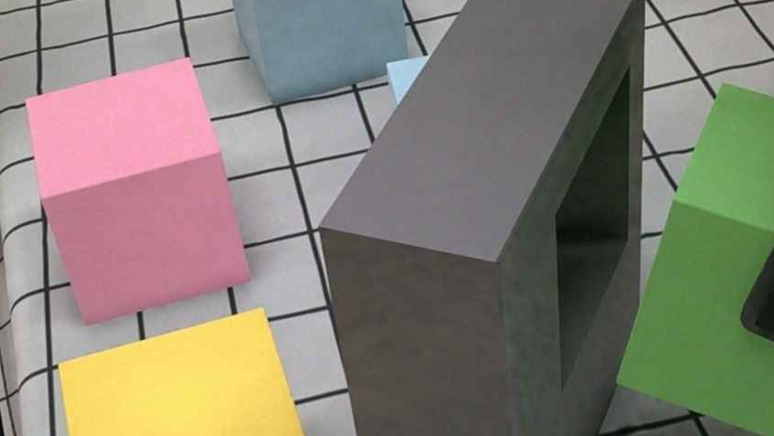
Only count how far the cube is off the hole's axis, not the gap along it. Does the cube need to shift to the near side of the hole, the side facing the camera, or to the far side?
near
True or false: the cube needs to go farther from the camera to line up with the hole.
False
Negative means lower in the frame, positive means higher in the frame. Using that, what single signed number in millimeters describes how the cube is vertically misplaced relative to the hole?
+3.6 mm
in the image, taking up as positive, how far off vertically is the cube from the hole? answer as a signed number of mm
+3.6 mm
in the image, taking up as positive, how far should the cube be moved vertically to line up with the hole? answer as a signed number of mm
-3.6 mm
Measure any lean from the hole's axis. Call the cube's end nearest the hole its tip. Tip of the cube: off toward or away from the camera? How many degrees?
Toward, 8°
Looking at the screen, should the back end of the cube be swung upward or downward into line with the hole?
upward
